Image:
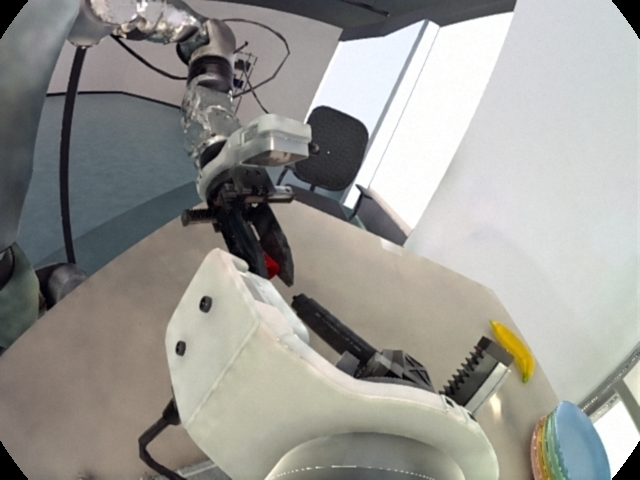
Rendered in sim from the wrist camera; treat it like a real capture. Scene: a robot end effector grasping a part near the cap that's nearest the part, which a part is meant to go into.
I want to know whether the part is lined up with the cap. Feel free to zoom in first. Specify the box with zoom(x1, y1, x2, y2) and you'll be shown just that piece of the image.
zoom(240, 210, 380, 350)
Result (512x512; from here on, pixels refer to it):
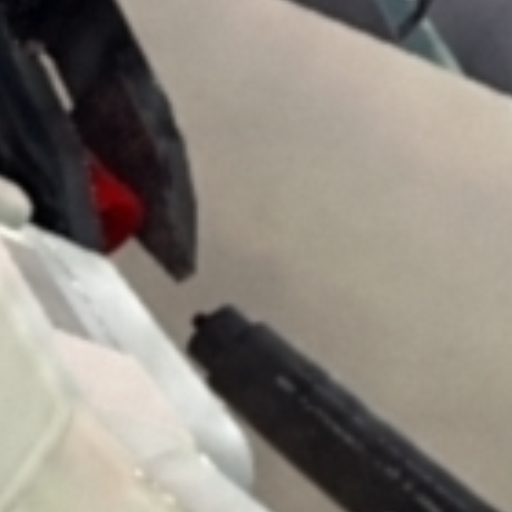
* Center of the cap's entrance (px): (108, 229)
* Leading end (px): (194, 315)
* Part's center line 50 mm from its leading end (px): (380, 477)
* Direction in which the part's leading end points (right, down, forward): [-0.72, -0.52, 0.46]
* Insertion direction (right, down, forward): [-0.67, -0.57, 0.48]
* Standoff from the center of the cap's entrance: 29.2 mm
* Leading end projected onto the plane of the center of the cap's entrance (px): (110, 225)
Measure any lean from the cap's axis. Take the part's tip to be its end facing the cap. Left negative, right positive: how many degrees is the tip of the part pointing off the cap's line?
-4.2°
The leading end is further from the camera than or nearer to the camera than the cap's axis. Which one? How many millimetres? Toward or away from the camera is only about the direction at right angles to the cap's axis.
Nearer, 0.8 mm
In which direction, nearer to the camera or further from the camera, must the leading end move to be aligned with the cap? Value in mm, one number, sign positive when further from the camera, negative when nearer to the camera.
0.8
